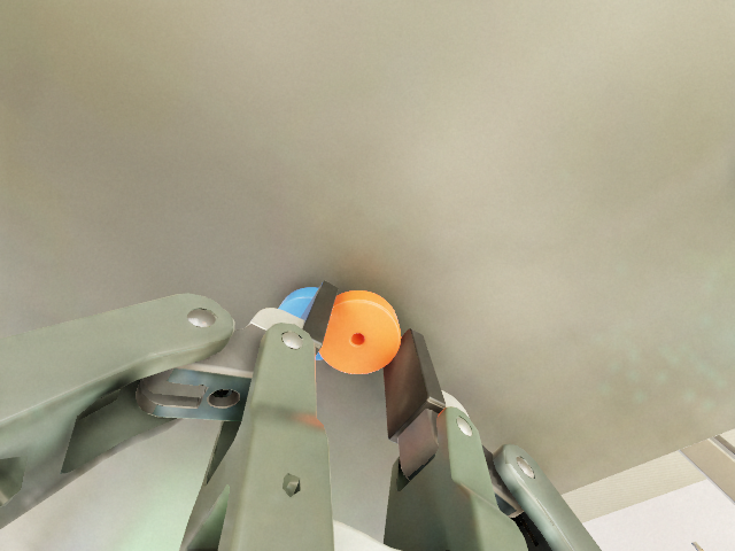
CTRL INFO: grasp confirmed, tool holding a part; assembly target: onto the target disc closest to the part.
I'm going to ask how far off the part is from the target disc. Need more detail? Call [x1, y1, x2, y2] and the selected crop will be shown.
[190, 140, 500, 450]
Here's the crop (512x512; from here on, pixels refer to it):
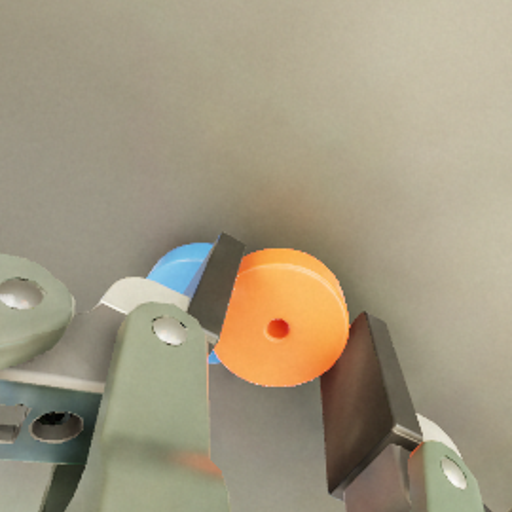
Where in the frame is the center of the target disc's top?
(201, 315)
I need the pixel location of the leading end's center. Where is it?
(278, 308)
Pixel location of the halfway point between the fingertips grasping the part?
(283, 306)
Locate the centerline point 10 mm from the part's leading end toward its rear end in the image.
(278, 330)
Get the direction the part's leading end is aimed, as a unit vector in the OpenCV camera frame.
[-0.01, -0.36, 0.93]
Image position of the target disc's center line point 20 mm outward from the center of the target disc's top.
(183, 367)
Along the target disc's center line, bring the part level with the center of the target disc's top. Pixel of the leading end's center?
(279, 303)
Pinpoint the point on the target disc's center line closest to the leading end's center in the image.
(200, 319)
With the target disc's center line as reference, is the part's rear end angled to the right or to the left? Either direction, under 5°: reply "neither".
neither
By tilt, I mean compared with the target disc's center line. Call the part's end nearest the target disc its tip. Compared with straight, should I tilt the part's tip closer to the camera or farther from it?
Closer to the camera.
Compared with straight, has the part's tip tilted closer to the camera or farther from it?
Farther from the camera.
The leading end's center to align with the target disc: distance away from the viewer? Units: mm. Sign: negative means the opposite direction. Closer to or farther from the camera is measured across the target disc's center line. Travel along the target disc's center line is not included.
9
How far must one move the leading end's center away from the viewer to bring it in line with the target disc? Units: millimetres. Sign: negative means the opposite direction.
9
